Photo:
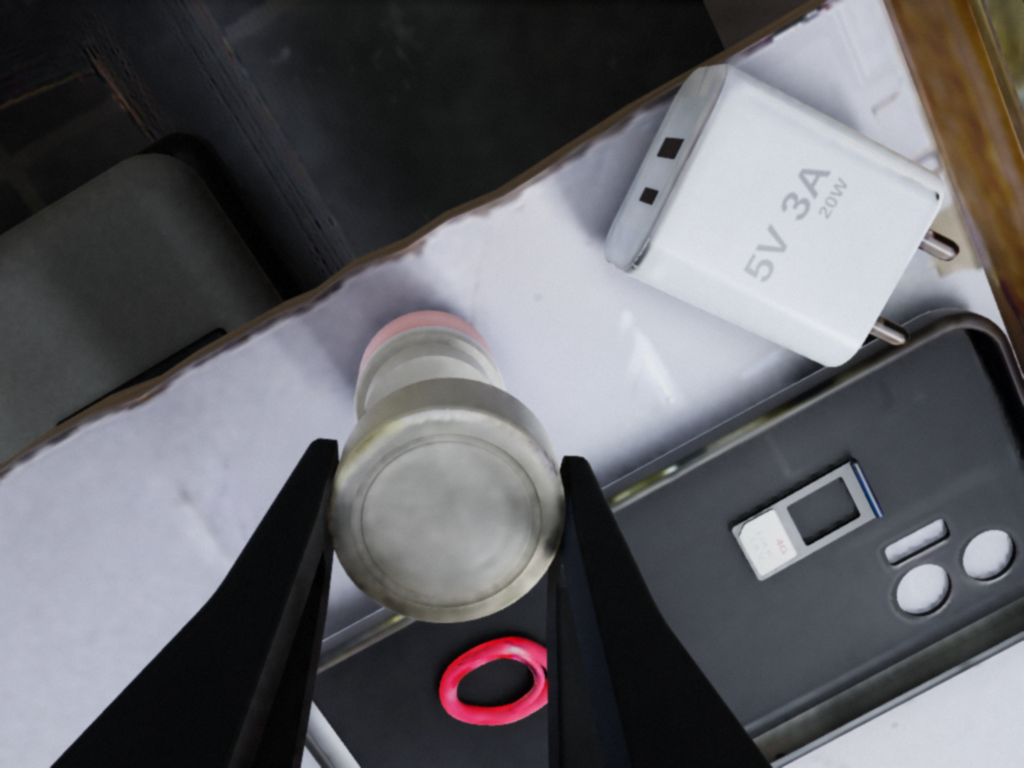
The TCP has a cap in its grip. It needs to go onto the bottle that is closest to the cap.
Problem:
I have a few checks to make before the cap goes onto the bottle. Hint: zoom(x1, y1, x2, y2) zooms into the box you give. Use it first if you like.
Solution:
zoom(300, 250, 680, 630)
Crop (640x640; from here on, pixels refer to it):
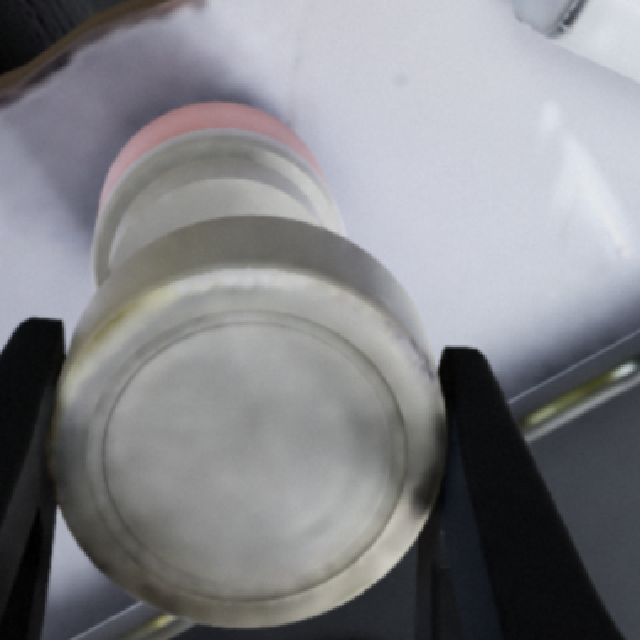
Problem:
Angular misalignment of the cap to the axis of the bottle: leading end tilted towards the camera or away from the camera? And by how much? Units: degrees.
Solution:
Towards, 4°
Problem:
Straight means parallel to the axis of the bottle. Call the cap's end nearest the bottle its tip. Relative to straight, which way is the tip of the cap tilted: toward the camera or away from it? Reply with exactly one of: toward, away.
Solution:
toward
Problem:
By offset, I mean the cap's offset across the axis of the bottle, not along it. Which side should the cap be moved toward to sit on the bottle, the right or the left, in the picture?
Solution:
left
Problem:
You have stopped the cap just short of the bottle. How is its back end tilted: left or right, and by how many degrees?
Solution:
Left, 4°
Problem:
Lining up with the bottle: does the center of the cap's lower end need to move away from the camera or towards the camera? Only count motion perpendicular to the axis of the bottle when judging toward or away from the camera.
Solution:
Away
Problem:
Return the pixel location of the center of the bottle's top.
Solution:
(225, 294)
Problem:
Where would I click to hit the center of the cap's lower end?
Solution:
(250, 391)
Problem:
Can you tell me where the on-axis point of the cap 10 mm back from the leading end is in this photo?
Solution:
(247, 448)
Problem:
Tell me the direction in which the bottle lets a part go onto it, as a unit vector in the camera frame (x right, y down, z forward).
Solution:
[-0.10, -0.27, 0.96]
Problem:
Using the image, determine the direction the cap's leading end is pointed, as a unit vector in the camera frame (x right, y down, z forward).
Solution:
[-0.04, -0.35, 0.94]
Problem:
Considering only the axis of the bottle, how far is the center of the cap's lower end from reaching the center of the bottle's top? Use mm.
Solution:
28.8 mm
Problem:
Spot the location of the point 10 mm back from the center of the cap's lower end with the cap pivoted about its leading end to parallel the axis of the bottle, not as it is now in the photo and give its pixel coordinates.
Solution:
(255, 438)
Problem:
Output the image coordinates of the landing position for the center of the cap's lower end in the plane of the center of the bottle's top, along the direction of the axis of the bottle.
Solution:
(238, 285)
